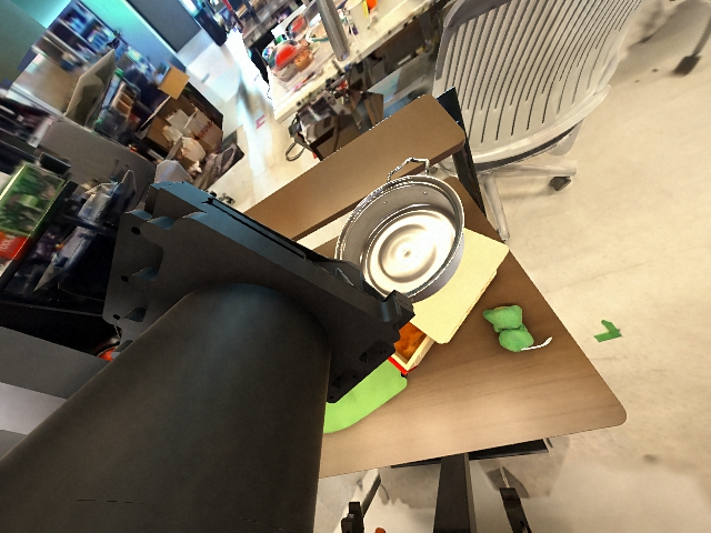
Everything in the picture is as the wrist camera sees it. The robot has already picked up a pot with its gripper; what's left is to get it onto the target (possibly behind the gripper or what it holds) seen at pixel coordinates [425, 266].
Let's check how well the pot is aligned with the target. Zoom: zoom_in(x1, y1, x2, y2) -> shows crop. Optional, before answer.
zoom_in(310, 200, 620, 510)
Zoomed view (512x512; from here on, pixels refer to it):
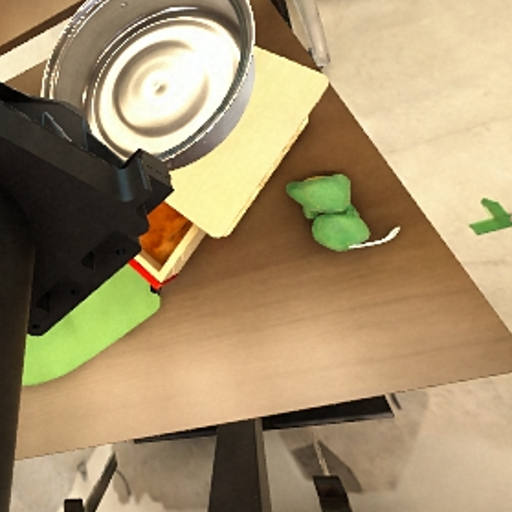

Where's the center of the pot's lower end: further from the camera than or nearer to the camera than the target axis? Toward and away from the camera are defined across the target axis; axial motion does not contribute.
Nearer

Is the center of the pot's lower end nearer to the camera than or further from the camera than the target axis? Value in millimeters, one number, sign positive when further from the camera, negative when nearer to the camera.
-31.1

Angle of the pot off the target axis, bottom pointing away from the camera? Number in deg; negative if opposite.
-10

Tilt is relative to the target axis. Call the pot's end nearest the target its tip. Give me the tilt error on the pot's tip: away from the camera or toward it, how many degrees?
Toward the camera, 10°
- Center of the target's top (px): [191, 110]
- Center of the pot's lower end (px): [158, 87]
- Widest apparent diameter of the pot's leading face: 180 px
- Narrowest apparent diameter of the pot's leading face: 144 px
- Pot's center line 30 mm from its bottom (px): [127, 58]
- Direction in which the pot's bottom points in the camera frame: [0.61, 0.37, 0.71]
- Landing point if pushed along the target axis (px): [192, 148]
